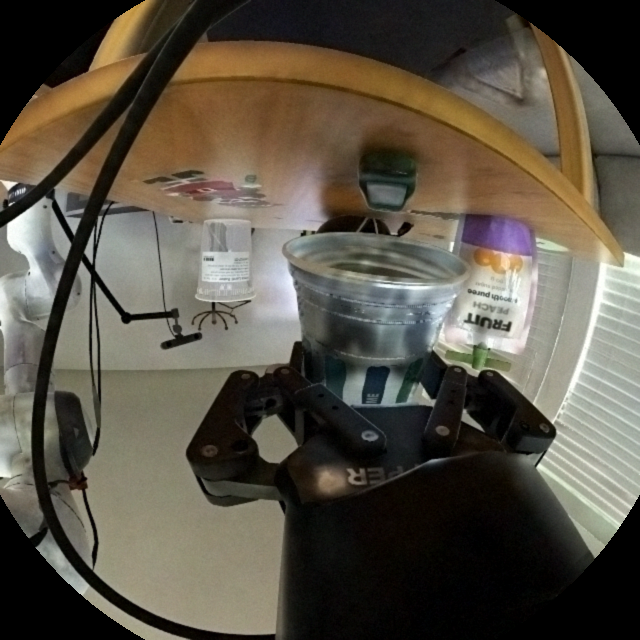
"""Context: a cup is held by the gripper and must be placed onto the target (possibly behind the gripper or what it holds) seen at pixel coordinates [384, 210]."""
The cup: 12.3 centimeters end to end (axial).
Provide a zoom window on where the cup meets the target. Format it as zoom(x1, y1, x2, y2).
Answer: zoom(270, 170, 530, 430)
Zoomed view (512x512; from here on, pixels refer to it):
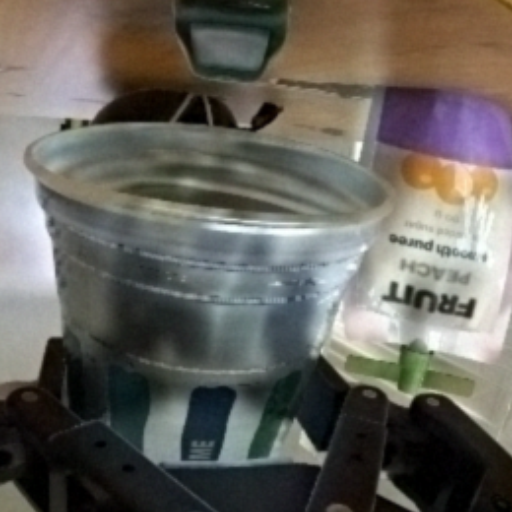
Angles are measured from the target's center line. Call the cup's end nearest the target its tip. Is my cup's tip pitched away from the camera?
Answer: No.
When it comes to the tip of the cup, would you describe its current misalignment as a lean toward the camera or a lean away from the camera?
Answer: Toward
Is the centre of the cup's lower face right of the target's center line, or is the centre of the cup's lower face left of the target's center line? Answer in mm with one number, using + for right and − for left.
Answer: -2
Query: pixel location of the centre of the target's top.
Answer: (226,79)
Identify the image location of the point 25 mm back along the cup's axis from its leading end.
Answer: (202,240)
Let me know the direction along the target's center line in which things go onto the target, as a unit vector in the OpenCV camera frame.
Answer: [0.07, -0.96, -0.28]
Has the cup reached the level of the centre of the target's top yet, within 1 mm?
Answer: No
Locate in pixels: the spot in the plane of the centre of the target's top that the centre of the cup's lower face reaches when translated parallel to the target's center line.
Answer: (218,79)
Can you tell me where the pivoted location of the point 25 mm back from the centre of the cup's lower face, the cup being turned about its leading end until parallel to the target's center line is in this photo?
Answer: (202,246)
